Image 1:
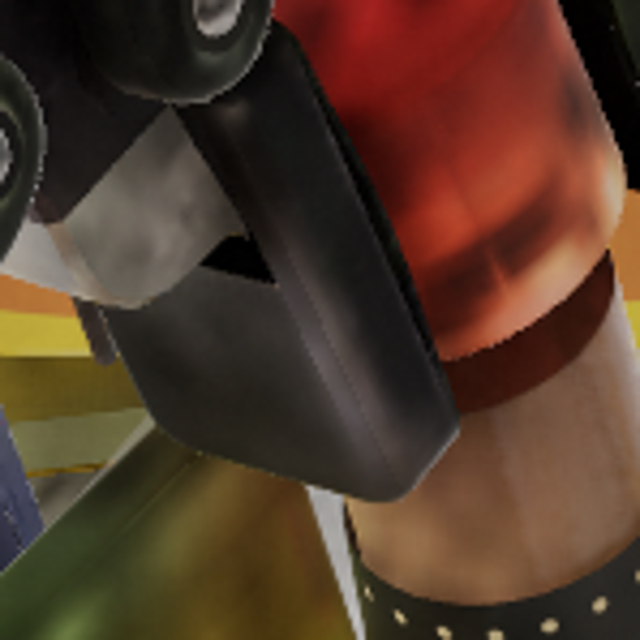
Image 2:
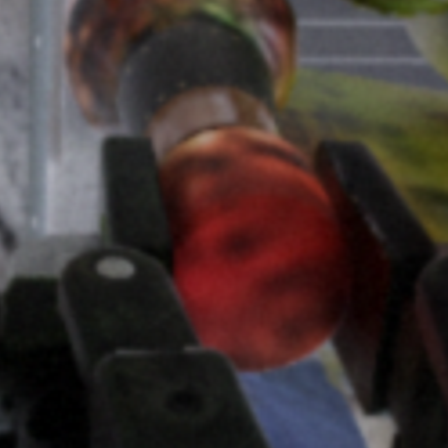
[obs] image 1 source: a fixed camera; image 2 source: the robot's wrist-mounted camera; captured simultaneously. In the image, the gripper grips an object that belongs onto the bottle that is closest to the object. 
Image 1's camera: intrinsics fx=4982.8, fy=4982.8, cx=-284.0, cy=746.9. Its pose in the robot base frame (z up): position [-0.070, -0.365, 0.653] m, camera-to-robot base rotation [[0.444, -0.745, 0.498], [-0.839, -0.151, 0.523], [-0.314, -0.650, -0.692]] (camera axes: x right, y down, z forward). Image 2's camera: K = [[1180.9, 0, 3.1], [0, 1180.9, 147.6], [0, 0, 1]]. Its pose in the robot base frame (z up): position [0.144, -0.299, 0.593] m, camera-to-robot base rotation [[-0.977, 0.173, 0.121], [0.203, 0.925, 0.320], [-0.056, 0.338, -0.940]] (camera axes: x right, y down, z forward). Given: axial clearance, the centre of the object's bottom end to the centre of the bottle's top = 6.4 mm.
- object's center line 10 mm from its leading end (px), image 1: (384, 116)
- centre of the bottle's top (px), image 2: (225, 193)
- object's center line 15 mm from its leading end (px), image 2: (247, 263)
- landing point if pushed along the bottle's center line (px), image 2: (223, 194)
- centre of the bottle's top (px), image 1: (452, 302)
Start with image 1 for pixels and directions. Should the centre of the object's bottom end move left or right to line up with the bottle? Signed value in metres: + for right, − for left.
0.000
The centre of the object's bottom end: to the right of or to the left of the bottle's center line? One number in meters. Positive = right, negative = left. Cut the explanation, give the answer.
0.000
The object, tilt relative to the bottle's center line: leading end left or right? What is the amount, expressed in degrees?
right, 4°
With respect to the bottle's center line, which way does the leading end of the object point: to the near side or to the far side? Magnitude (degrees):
near side, 1°
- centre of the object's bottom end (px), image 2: (229, 211)
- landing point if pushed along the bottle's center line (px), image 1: (451, 299)
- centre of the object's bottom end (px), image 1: (430, 228)
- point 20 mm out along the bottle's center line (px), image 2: (243, 250)
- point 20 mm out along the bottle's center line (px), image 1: (384, 73)
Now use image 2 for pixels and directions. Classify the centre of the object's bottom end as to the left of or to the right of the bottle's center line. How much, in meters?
0.000 m
